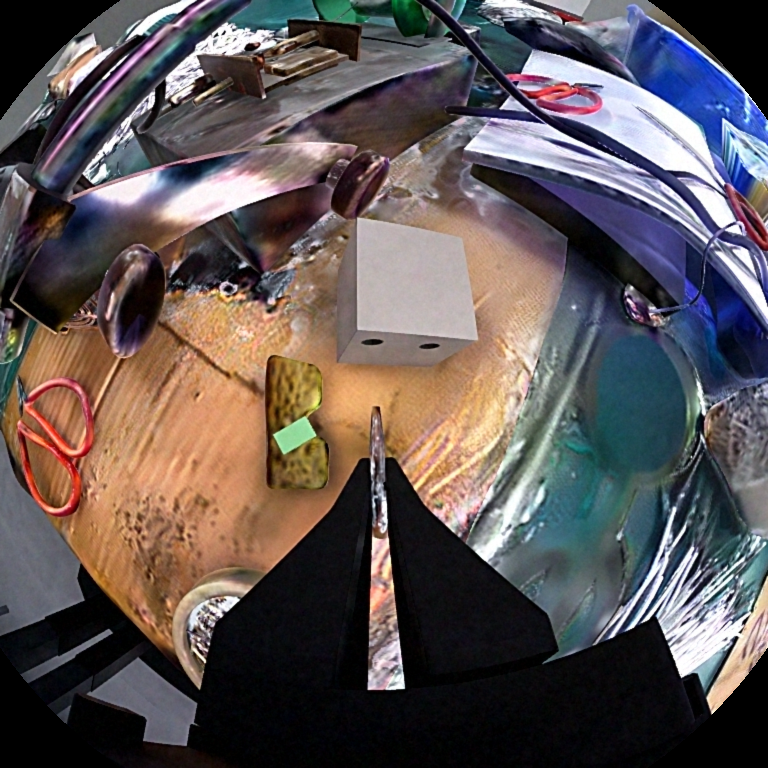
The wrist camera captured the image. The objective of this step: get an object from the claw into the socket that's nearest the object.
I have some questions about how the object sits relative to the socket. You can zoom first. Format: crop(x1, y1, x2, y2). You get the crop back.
crop(280, 310, 520, 550)
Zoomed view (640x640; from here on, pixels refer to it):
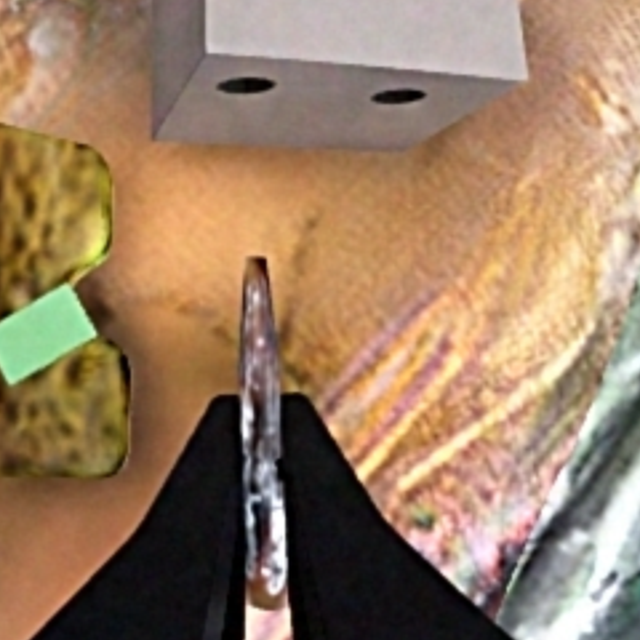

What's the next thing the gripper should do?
Swing the object's rear end 14° nearer to the camera, pivoting on its leading end. Shift the object 0.5 mm to the left and 2.8 mm further from the camera. Then guide it straight in.
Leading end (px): [255, 256]
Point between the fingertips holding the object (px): [261, 428]
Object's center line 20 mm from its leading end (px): [260, 411]
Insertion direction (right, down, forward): [-0.04, -0.98, 0.20]
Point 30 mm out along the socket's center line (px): [253, 311]
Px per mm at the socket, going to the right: 7.5
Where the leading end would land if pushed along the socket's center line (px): [250, 78]
